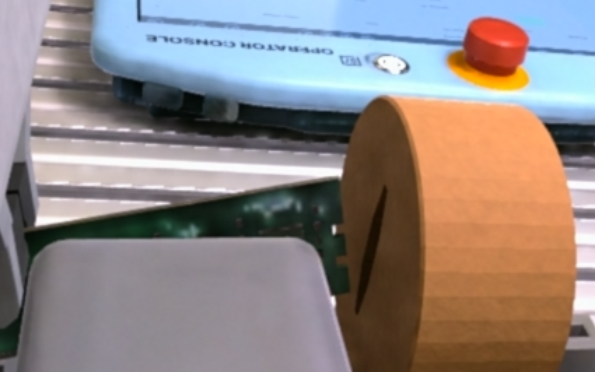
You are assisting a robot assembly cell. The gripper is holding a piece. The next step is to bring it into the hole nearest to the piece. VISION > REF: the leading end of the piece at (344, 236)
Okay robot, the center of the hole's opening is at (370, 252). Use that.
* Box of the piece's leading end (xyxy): [338, 174, 350, 292]
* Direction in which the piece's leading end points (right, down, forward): [0.97, -0.16, 0.16]
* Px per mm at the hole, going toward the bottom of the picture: 5.0
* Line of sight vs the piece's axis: 84.7 degrees
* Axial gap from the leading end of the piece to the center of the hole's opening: 6.1 mm
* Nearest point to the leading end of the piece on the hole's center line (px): (340, 251)
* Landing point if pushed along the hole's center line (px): (374, 236)
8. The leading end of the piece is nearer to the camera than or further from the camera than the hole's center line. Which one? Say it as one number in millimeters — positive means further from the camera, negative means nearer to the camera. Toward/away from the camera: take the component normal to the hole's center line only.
-3.0
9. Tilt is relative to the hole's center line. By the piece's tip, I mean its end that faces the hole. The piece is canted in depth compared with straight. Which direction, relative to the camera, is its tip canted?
Toward the camera
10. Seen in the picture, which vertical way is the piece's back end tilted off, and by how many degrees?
Down, 11.6°
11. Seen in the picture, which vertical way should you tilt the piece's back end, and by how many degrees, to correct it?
Up, 11.6°
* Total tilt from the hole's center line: 14.6 degrees
